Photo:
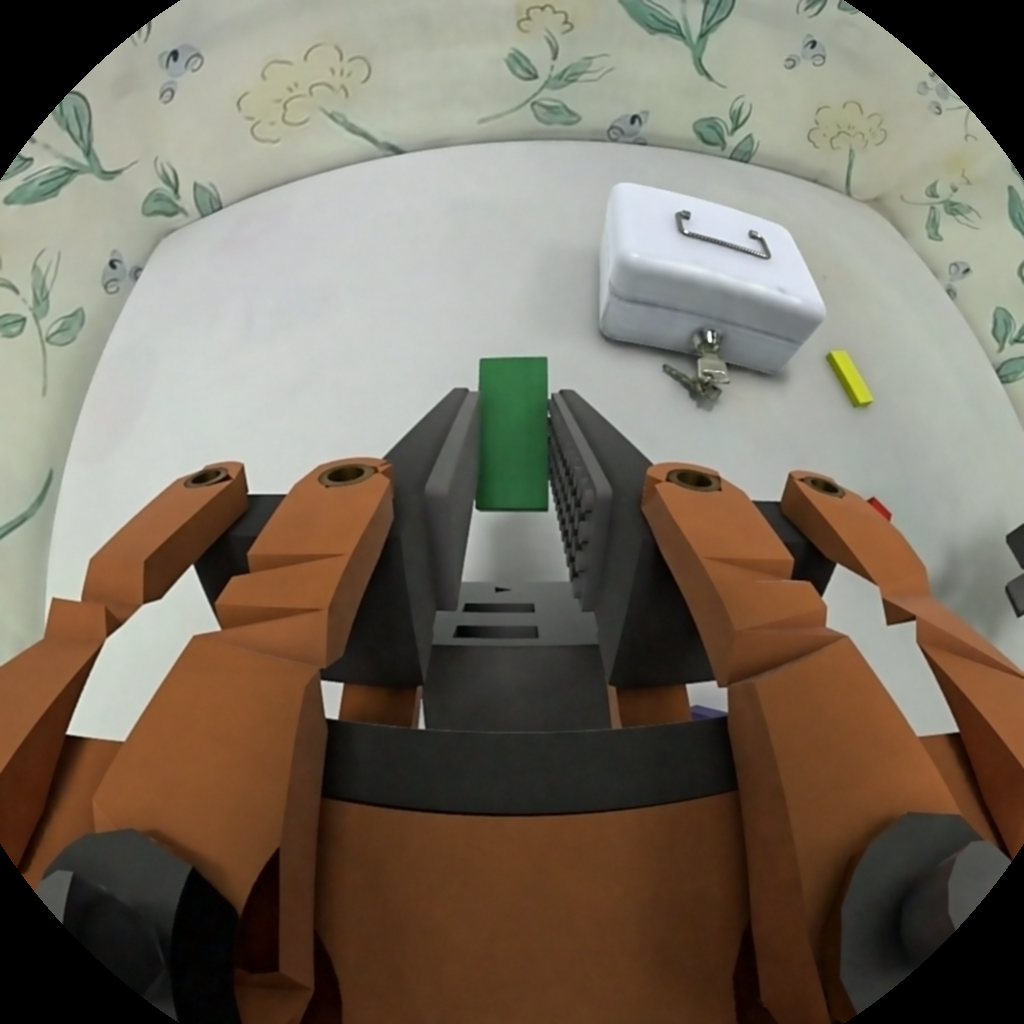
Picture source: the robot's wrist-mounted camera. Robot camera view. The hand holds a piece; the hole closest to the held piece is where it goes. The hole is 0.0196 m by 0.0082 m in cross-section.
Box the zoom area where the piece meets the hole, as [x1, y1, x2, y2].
[320, 320, 690, 690]
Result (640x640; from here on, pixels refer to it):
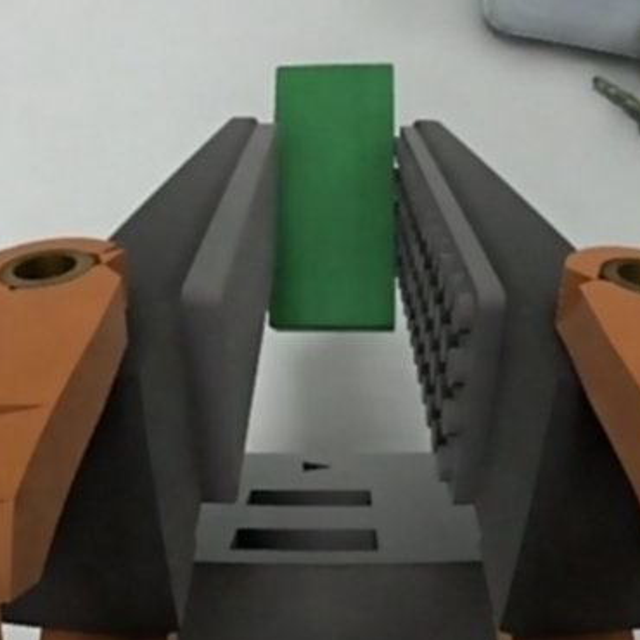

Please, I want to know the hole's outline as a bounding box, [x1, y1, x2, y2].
[244, 489, 372, 506]

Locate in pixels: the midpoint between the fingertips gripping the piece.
[334, 190]

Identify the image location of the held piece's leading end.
[332, 330]

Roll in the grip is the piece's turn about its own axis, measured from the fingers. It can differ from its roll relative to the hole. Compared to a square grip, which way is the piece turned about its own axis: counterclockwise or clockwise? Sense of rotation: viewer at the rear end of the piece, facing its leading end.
Clockwise

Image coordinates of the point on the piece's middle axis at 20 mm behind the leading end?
[334, 202]

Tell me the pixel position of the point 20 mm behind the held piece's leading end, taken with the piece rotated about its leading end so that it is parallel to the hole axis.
[332, 198]

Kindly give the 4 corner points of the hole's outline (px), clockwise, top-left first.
[250, 489], [370, 489], [372, 506], [244, 505]

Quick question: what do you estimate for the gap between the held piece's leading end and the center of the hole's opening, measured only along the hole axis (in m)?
0.0266 m

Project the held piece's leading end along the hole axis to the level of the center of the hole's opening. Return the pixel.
[333, 498]

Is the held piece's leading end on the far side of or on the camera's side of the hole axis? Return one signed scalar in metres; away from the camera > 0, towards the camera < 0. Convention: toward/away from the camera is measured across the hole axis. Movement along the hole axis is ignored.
-0.0001

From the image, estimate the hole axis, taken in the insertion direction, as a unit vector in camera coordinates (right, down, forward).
[0.00, 1.00, 0.10]

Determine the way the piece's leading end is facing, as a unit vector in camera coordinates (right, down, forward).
[-0.01, 1.00, -0.10]

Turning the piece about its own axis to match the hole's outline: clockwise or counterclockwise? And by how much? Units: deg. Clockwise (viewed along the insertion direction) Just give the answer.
Counterclockwise, 4.6°

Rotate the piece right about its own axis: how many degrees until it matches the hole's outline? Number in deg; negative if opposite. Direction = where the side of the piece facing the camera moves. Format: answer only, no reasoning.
4.6

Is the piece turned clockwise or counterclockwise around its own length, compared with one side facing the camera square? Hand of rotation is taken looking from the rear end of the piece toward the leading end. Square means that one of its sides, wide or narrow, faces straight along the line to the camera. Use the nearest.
Clockwise

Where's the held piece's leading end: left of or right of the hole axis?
Right

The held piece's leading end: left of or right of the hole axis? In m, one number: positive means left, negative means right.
-0.0038

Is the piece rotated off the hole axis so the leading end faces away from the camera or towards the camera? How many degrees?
Towards, 11.1°

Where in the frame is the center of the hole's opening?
[309, 497]
